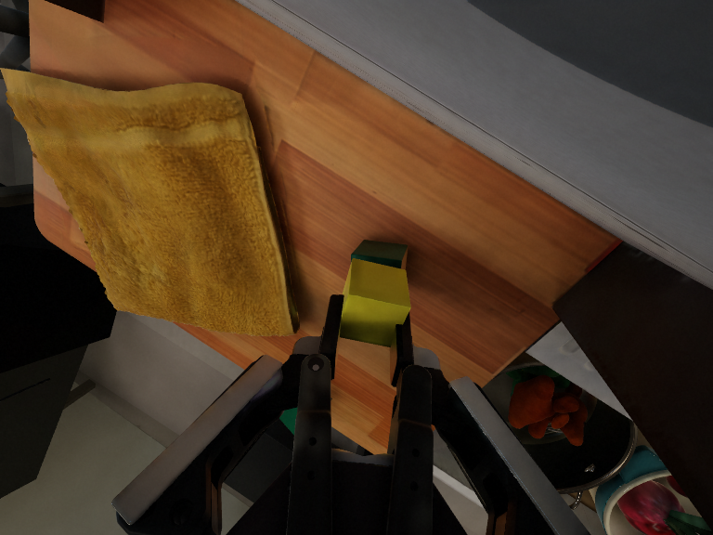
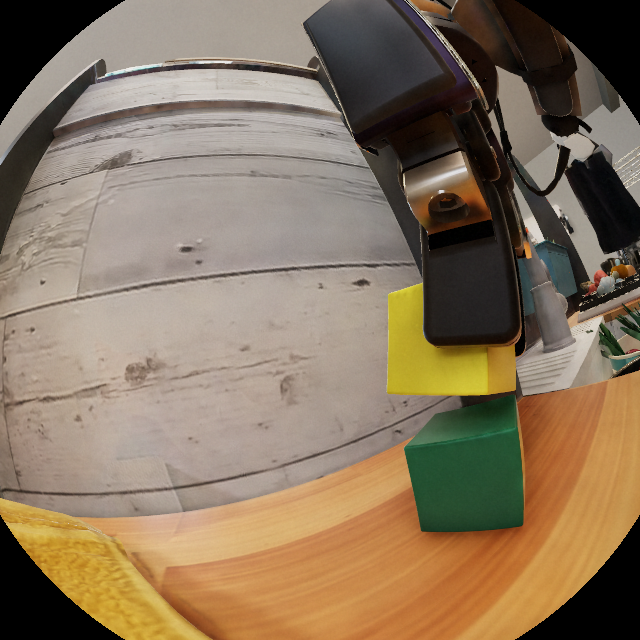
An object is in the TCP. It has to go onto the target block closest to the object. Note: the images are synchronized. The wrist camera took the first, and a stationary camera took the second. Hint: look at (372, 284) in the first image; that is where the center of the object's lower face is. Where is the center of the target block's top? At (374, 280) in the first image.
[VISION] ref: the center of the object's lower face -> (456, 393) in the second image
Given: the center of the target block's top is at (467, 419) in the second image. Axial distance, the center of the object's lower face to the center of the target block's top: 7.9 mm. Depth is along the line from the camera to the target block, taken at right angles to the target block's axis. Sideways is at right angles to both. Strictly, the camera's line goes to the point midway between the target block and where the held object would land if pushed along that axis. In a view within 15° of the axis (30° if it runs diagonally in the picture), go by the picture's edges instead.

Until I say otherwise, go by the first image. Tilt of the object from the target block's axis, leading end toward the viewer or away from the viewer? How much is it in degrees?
toward, 7.2°

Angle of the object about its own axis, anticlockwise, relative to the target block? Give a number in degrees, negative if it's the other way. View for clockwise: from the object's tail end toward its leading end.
-13.4

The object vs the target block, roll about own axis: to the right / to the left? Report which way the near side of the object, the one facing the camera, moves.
right

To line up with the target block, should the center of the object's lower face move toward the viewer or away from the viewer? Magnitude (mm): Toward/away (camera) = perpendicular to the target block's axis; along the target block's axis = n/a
away, 2 mm

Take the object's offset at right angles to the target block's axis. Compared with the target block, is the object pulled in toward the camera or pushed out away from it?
Pulled in

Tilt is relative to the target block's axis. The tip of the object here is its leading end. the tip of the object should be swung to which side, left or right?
right

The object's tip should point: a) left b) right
b

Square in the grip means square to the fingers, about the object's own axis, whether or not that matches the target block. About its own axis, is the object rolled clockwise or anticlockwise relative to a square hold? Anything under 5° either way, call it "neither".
clockwise
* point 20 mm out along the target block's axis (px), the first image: (365, 296)
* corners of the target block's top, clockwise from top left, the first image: (350, 253), (402, 260), (397, 307), (349, 299)
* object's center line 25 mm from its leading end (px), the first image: (371, 316)
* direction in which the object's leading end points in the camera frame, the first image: [0.05, -0.58, 0.81]
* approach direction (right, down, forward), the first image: [0.27, -0.37, 0.89]
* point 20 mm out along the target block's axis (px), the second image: (450, 351)
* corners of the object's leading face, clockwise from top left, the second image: (385, 394), (438, 392), (516, 390), (487, 395)
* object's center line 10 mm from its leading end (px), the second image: (456, 358)
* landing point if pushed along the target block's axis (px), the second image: (462, 419)
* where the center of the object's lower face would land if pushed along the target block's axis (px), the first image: (375, 278)
